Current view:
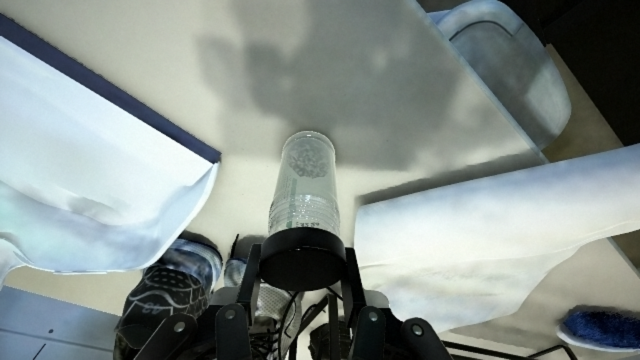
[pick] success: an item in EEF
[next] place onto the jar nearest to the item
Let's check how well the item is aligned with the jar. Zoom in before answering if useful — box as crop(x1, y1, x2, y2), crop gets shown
crop(210, 160, 360, 310)
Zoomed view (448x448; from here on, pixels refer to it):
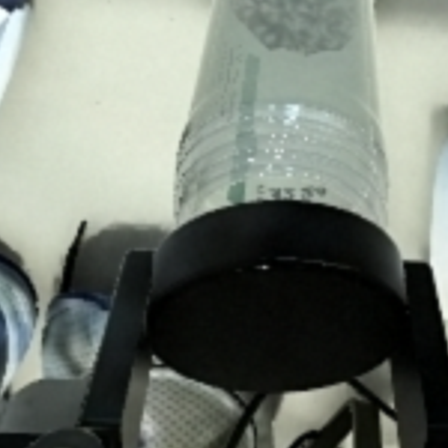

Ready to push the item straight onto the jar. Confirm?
Not yet. Swing the item's rear end 3° left and 4° to the near side, pivoting on its leading end. Then push it straight on.
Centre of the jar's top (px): (278, 241)
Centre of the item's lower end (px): (277, 275)
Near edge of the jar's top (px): (283, 168)
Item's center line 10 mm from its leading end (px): (277, 321)
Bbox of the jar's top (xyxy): [175, 168, 381, 301]
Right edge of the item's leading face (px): (401, 275)
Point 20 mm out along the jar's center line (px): (272, 327)
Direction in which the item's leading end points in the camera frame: [-0.05, -0.68, 0.73]
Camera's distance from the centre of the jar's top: 16.4 cm
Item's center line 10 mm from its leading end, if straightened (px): (275, 319)
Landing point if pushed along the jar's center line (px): (279, 240)
